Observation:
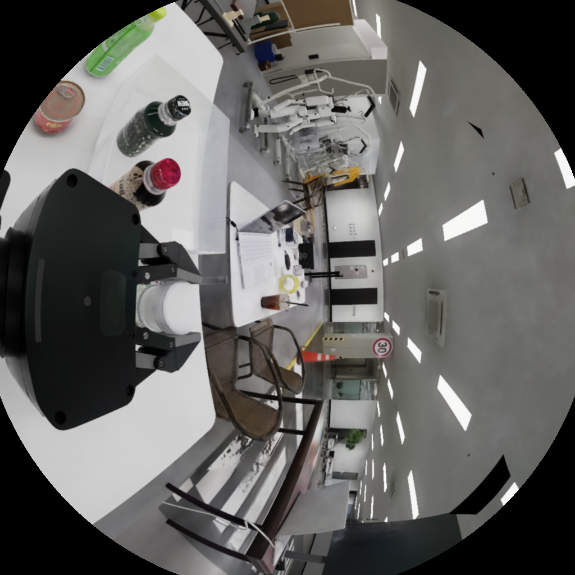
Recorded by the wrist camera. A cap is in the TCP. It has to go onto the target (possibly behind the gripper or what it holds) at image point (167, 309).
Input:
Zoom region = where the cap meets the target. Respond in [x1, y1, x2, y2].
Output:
[100, 250, 200, 350]
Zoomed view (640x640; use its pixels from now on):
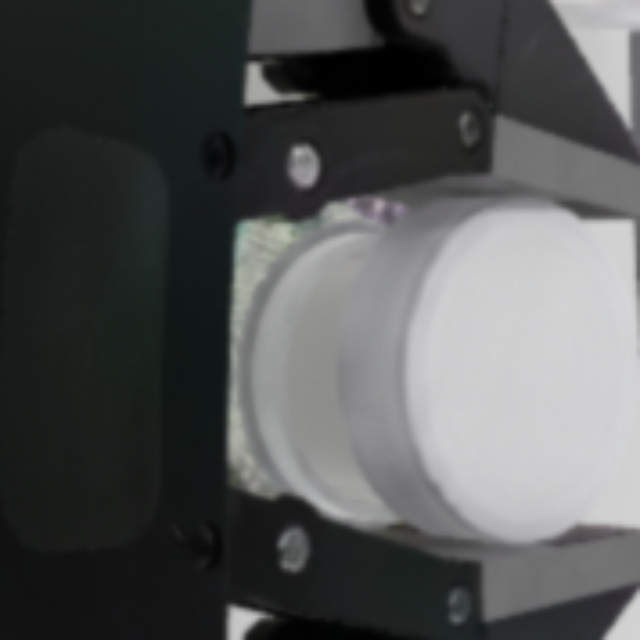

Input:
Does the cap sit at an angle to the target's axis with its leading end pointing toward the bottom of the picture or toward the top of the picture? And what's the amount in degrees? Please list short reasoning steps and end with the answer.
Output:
Leading end at (464, 368)
10 mm back along its center line: (523, 370)
If it were straight, that would be at (522, 370)
The difference has a component of 0.4 px toward the bottom of the picture
At about 9.05 px/mm, that's 0.4 / 9.05 = 0.0 mm
Its back end leans asin(0.0 / 10) = 0° that way
Answer: 0 degrees

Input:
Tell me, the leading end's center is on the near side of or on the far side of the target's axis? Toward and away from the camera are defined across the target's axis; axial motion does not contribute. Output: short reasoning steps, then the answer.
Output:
Leading end at (464, 368), target at (434, 380)
Gap along the axis ≈ 18.2 mm
Pushed straight on, it lands at (372, 364)
Its miss has a component of 62.8 px to the near side
Scale that way ≈ 5.82 px/mm
Offset = 62.8 / 5.82 = 10.8 mm
Answer: Near side

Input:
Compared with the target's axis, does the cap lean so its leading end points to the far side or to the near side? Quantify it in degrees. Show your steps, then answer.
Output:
If it were straight, the cap would be seen about 42° from end-on
It's seen about 43° from end-on
Its back end leans 43 - 42 = 1° to the far side, so its leading end points to the near side
Answer: Near side, 1 degree

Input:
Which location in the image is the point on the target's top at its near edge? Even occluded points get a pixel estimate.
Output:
(329, 375)

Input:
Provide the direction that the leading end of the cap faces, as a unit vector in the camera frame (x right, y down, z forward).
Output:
[-0.96, 0.03, 0.28]

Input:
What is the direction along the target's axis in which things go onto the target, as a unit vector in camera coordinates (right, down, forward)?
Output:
[-0.96, 0.03, 0.29]
